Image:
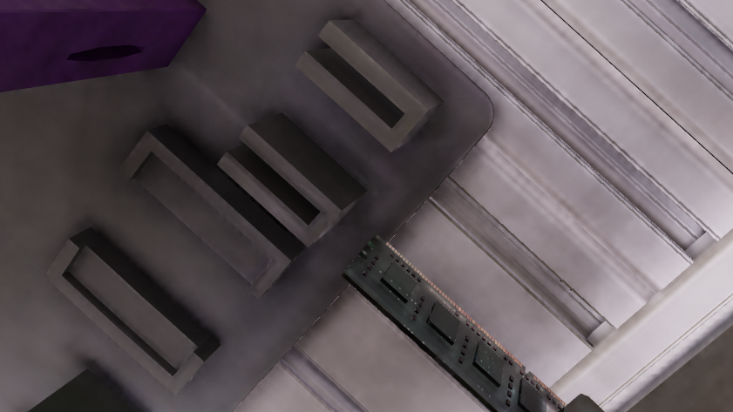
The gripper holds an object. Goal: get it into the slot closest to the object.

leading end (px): (360, 252)
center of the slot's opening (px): (109, 52)
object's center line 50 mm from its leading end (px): (510, 386)
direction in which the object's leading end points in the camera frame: [-0.75, -0.66, 0.02]
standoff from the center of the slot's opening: 81.3 mm
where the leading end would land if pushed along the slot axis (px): (118, 36)
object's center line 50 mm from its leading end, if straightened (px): (511, 386)
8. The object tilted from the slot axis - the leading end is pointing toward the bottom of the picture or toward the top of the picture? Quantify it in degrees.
0 deg
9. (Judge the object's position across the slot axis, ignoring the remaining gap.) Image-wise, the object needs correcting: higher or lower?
Lower
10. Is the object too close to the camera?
Yes.
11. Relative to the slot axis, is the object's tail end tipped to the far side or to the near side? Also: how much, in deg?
0 deg
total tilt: 0 deg
